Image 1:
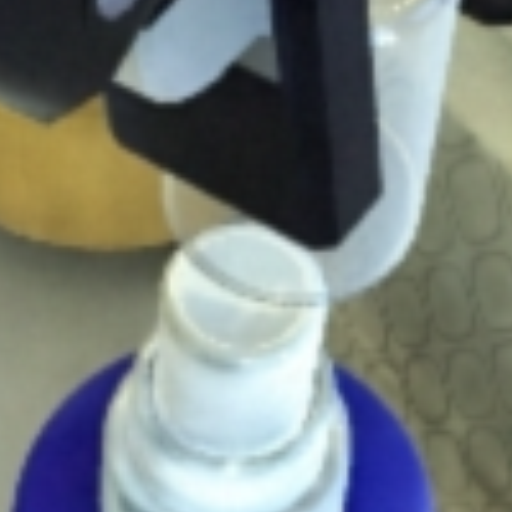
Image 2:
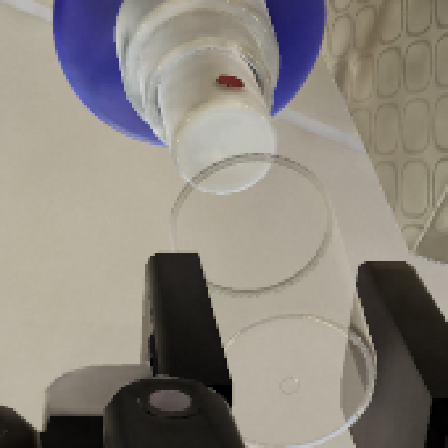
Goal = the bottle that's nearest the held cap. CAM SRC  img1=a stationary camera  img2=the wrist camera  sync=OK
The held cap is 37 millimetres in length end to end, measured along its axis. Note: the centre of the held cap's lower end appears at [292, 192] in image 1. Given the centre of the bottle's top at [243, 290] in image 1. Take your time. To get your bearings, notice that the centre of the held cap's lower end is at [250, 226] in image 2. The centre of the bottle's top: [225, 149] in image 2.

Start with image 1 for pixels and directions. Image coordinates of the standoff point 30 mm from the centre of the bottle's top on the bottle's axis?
[253, 106]
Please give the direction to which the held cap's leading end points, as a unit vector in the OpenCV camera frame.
[0.15, 0.50, 0.85]
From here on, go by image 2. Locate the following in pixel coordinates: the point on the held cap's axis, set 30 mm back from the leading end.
[281, 351]
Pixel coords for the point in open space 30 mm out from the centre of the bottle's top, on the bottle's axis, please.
[252, 247]
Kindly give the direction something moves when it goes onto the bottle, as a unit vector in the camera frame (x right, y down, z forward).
[-0.03, -0.50, 0.86]
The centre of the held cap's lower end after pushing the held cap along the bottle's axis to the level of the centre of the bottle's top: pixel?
[235, 169]
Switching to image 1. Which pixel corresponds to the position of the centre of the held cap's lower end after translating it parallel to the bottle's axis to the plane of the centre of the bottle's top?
[282, 295]
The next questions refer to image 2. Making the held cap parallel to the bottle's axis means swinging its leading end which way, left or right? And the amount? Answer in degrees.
Left, 1°
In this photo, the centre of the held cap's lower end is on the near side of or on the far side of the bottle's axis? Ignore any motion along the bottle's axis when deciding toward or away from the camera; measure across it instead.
Far side
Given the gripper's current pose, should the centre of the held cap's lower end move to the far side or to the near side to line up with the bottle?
Near side
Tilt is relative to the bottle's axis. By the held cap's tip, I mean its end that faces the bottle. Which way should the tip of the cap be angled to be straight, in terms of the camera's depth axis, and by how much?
Away from the camera, 2°
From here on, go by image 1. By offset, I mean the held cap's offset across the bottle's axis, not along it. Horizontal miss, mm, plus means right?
3.8 mm
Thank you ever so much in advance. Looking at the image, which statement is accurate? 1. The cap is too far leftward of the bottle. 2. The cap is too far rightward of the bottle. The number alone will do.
2
